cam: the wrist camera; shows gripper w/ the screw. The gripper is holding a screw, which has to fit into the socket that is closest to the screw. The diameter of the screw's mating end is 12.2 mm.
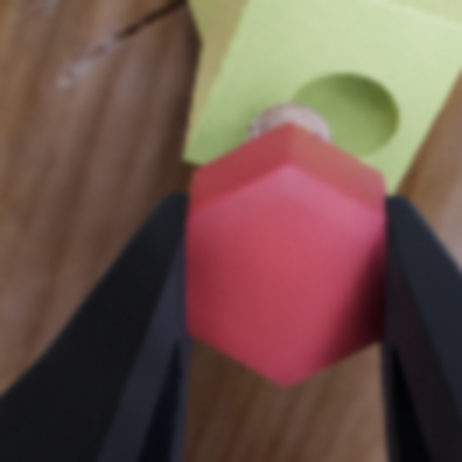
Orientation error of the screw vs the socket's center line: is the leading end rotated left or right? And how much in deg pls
Left, 1°

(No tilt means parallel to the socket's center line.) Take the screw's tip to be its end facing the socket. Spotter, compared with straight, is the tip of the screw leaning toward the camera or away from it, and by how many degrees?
Away from the camera, 18°

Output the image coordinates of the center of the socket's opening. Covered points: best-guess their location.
(342, 117)

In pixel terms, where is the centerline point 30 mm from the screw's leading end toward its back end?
(287, 261)

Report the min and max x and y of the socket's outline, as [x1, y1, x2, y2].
[286, 73, 399, 160]

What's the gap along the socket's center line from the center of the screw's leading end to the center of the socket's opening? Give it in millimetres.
4.4 mm

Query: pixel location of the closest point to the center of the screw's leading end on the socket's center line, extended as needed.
(343, 139)

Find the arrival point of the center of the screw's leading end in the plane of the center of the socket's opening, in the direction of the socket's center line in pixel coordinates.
(290, 118)
